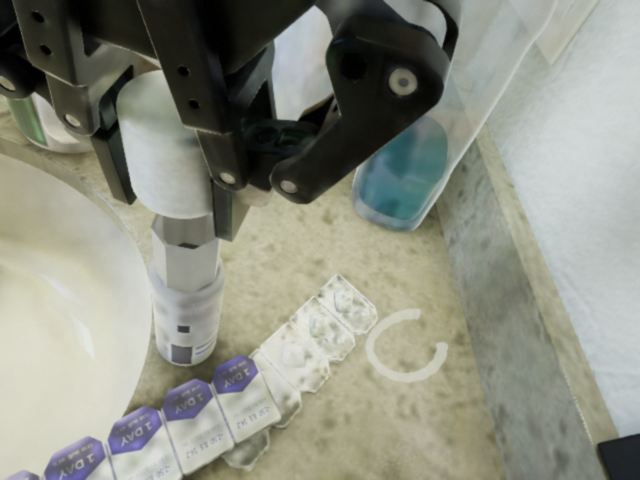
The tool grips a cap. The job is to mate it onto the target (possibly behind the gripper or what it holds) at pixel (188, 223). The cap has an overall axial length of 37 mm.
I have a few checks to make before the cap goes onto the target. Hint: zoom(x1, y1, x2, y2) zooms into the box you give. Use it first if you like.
zoom(20, 80, 260, 320)
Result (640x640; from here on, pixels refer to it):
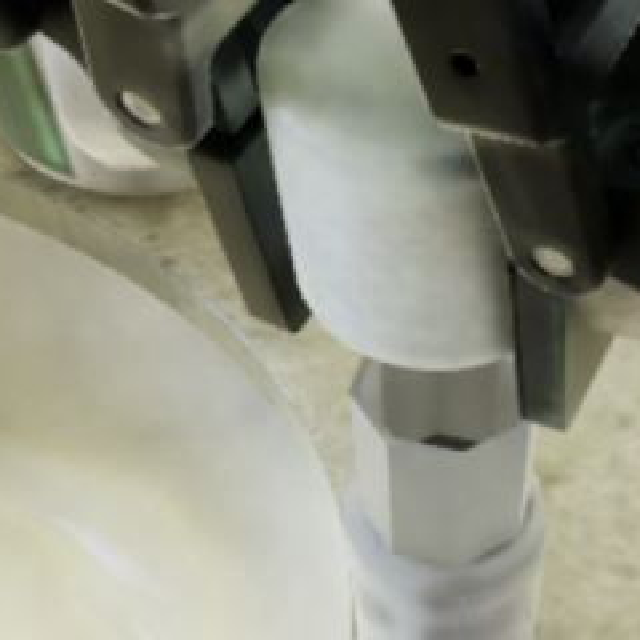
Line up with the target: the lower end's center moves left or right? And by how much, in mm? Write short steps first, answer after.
Lower end at [435, 275], target at [450, 382]
Gap along the axis ≈ 28.3 mm
Pushed straight on, it lands at [434, 400]
Its miss has a component of 15.1 px left
Scale that way ≈ 6.62 px/mm
Offset = 15.1 / 6.62 = 2.3 mm
Answer: 2.3 mm right
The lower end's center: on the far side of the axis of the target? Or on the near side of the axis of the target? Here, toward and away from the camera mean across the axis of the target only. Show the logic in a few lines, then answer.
Lower end at [435, 275], target at [450, 382]
Gap along the axis ≈ 28.3 mm
Pushed straight on, it lands at [434, 400]
Its miss has a component of 18.4 px to the near side
Scale that way ≈ 4.97 px/mm
Offset = 18.4 / 4.97 = 3.7 mm
Answer: Near side
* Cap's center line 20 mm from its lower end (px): [428, 169]
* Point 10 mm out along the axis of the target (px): [450, 341]
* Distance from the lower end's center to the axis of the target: 4.3 mm
